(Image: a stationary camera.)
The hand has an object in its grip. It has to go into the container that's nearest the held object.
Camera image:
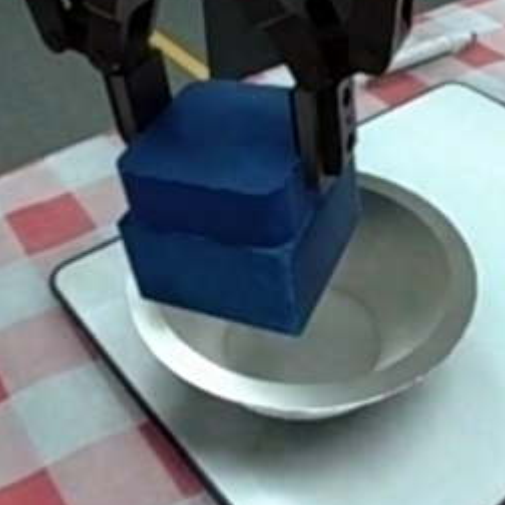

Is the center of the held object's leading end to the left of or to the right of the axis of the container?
left
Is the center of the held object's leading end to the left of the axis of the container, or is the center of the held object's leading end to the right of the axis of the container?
left
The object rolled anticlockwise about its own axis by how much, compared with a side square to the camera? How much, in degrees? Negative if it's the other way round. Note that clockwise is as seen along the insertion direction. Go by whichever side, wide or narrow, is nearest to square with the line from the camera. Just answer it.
-31.6
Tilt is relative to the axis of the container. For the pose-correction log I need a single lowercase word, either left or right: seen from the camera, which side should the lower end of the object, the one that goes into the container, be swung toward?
left
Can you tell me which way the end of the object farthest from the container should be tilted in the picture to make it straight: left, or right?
Right
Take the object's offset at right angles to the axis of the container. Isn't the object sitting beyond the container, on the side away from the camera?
No
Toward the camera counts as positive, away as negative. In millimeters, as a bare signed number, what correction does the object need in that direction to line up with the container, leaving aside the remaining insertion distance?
-5.3
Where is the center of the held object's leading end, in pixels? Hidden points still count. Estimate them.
[253, 259]
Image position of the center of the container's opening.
[302, 266]
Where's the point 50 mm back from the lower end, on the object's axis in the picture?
[232, 150]
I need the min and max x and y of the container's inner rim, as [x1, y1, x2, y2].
[155, 178, 450, 384]
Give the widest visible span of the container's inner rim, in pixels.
296 px
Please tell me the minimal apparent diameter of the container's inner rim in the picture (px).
204 px
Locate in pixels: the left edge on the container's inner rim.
[154, 269]
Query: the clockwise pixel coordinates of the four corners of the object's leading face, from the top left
[215, 195], [361, 220], [300, 340], [139, 300]
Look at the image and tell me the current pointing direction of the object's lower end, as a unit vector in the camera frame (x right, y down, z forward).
[0.17, 0.80, 0.58]
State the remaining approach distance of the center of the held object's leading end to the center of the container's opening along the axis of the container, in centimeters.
0.91 cm
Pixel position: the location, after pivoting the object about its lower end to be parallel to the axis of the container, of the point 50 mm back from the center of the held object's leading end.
[247, 148]
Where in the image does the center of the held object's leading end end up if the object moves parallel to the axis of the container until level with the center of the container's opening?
[254, 277]
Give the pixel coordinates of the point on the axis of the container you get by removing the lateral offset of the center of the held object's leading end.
[302, 249]
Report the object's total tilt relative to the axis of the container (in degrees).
5.7°
